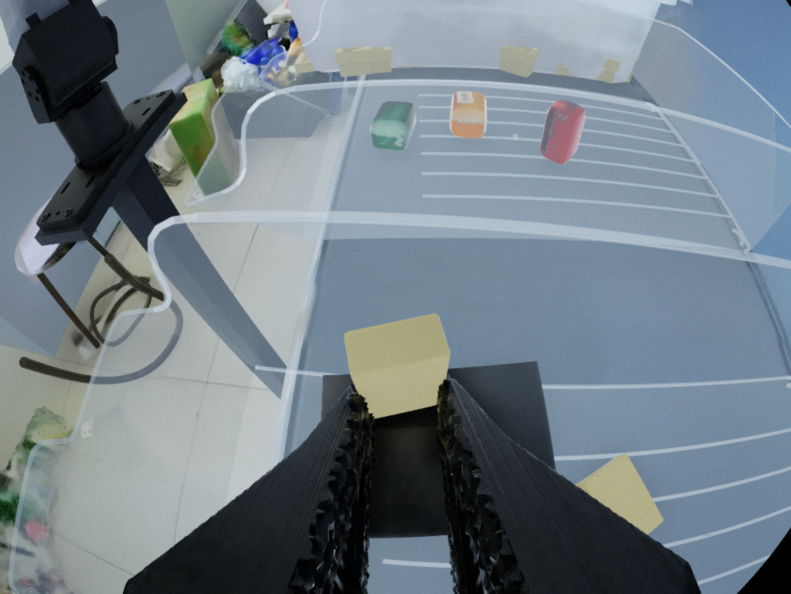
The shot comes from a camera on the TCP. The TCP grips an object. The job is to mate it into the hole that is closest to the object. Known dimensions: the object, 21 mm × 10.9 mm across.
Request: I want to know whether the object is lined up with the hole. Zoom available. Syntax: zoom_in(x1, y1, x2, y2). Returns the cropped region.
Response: zoom_in(330, 320, 470, 460)
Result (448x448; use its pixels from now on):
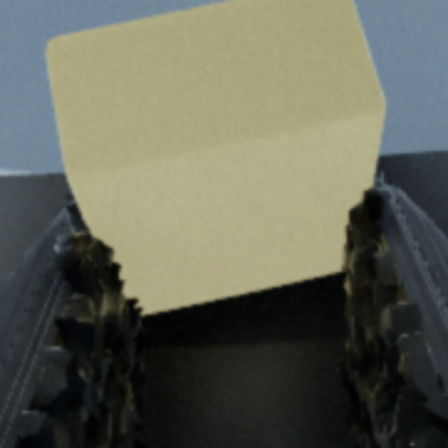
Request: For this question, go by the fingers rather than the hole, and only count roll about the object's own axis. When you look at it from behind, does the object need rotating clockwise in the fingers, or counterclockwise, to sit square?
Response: clockwise
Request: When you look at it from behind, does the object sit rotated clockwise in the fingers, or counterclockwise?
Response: counterclockwise
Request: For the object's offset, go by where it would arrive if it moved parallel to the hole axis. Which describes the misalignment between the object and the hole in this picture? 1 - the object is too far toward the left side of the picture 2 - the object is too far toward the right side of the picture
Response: 1
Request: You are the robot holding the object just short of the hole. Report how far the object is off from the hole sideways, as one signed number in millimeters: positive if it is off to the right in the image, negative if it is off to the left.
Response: -0.6 mm
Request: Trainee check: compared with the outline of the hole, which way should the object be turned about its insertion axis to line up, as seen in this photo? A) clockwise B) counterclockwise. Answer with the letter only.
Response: A
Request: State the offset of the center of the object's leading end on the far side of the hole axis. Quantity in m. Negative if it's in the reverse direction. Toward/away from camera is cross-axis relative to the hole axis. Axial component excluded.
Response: 0.0020
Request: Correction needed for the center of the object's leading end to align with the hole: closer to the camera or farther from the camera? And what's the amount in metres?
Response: Closer, 0.0020 m
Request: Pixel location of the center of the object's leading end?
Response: [230, 239]
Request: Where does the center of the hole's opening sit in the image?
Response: [242, 274]
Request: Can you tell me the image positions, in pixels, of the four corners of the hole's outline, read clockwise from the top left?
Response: [115, 214], [364, 200], [376, 335], [116, 348]
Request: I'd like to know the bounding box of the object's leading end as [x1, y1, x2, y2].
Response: [101, 158, 362, 322]
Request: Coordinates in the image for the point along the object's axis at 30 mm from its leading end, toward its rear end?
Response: [212, 86]
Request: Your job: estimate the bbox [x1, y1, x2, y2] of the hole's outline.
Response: [115, 200, 376, 348]
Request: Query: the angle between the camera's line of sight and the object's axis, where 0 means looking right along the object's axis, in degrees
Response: 20°
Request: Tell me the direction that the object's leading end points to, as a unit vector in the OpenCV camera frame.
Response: [0.05, 0.56, 0.83]
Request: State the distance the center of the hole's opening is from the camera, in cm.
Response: 11.4 cm
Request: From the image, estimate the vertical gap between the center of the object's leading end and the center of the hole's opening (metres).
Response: 0.0046 m
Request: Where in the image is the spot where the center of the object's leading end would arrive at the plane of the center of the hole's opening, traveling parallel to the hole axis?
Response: [232, 255]
